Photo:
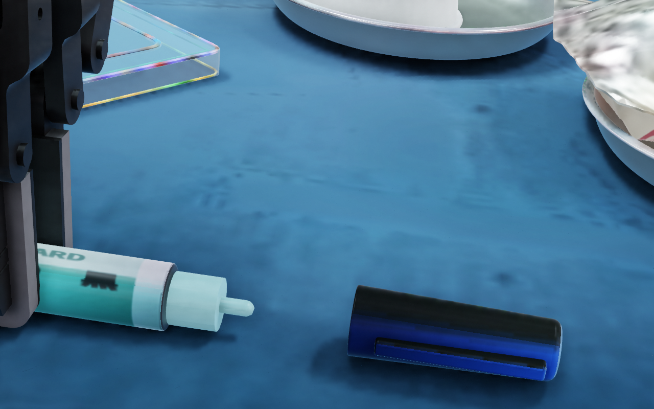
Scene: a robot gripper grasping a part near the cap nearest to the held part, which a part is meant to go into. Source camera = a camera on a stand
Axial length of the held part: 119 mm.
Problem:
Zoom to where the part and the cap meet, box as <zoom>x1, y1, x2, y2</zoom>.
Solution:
<zoom>70, 49, 430, 409</zoom>
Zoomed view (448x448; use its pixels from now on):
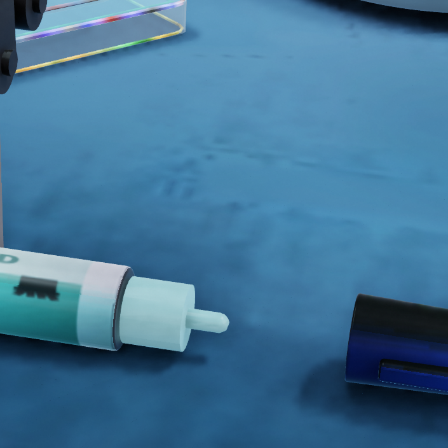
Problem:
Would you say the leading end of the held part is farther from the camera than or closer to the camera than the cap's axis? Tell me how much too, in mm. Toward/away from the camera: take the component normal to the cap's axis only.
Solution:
Hard to tell from this view: probably between 2.0 mm closer and 12.0 mm farther. A closer look or another angle would help.
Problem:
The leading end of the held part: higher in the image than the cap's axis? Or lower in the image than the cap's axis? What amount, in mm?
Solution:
1.1 mm lower
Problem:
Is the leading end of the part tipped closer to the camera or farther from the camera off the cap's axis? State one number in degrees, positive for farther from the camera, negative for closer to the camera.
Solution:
0.3
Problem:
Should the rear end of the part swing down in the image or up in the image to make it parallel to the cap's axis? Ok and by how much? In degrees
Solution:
0.2° up
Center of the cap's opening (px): (351, 337)
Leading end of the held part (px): (229, 324)
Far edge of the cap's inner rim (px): (353, 337)
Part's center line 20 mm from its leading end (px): (123, 308)
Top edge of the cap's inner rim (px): (357, 299)
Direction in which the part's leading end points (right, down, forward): [0.99, 0.14, -0.09]
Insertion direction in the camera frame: [0.99, 0.14, -0.09]
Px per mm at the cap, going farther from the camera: 0.3
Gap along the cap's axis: 22.9 mm
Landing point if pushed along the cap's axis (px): (351, 342)
